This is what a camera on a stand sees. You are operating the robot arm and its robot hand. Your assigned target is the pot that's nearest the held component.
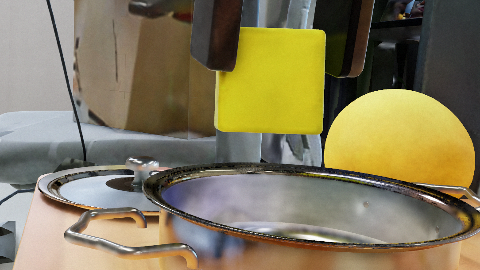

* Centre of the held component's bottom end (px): (264, 132)
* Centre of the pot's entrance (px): (304, 192)
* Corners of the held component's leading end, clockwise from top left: (213, 129), (303, 132), (323, 135), (217, 131)
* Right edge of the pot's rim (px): (470, 208)
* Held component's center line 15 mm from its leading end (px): (265, 82)
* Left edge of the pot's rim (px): (153, 178)
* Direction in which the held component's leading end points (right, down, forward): [-0.03, 1.00, -0.01]
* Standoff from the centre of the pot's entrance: 18.7 mm
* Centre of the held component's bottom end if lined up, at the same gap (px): (309, 132)
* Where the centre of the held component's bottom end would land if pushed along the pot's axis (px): (259, 193)
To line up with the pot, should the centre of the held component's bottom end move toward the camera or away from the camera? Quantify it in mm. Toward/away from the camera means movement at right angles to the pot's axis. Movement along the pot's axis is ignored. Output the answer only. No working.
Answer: Away, 7.1 mm
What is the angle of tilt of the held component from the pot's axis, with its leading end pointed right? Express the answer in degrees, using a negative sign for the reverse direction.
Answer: 2
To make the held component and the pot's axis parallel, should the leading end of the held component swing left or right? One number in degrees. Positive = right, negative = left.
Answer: -2
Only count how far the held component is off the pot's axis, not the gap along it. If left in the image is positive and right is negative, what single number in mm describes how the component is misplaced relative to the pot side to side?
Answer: +13.5 mm
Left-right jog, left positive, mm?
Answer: -13.5 mm
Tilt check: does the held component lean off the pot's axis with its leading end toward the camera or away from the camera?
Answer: Toward
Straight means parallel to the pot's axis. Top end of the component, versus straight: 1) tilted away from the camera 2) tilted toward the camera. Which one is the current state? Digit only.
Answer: 1
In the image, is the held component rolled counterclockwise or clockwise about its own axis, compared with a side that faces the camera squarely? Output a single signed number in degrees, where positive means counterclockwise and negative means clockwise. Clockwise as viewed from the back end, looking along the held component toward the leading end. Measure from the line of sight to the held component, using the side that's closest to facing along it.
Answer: 7
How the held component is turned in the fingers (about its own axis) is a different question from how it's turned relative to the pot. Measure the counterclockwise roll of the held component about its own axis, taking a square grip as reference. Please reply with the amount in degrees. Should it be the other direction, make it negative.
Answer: -16
